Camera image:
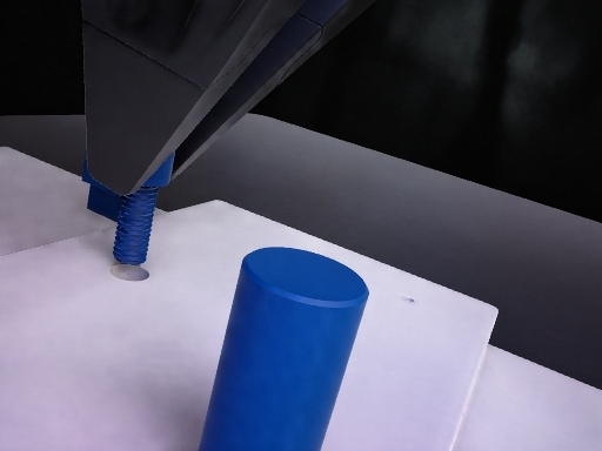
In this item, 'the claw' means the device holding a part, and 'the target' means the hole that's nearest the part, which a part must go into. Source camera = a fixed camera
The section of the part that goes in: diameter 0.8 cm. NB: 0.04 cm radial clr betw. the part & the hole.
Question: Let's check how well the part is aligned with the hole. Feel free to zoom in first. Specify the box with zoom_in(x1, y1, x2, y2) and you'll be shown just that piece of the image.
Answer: zoom_in(60, 180, 200, 320)
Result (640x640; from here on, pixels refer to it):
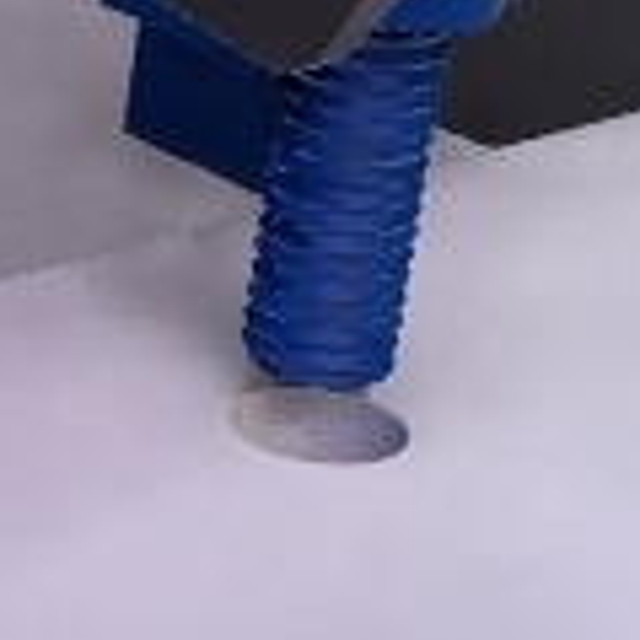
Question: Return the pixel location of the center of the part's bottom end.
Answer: (317, 355)
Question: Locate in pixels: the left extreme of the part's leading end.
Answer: (237, 344)
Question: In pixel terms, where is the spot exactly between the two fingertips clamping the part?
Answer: (320, 17)
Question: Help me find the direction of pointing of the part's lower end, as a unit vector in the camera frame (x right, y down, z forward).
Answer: [-0.24, 0.92, 0.31]
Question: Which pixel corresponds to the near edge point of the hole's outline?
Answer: (314, 460)
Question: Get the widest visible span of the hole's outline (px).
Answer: 176
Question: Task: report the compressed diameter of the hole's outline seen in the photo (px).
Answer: 72
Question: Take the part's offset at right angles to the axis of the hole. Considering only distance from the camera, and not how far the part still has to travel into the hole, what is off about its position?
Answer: It is too far from the camera
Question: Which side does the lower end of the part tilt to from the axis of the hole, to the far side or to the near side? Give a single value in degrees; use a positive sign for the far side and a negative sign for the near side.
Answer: 1
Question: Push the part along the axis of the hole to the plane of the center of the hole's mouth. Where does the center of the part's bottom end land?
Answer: (310, 400)
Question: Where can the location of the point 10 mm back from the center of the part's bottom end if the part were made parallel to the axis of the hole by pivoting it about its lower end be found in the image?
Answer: (346, 182)
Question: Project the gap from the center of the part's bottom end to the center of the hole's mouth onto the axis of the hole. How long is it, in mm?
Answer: 2.6 mm
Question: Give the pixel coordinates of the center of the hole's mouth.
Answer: (320, 423)
